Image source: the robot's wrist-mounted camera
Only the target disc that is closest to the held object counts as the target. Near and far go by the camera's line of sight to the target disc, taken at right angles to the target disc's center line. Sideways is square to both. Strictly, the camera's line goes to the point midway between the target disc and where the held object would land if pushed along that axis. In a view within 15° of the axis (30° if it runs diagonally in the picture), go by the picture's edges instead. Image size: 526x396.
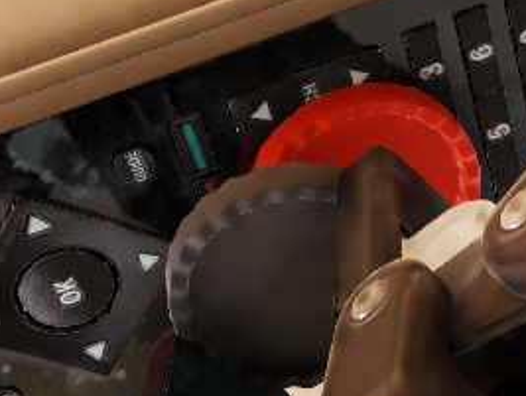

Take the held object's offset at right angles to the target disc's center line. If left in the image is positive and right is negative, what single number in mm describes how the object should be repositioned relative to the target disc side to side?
-13.2 mm
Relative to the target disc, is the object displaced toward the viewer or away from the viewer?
Toward the viewer
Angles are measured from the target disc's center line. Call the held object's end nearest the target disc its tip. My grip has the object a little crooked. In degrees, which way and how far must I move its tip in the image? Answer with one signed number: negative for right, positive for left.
7°
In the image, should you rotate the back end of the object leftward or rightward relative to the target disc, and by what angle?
Rightward, 7°
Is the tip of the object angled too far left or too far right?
Too far right
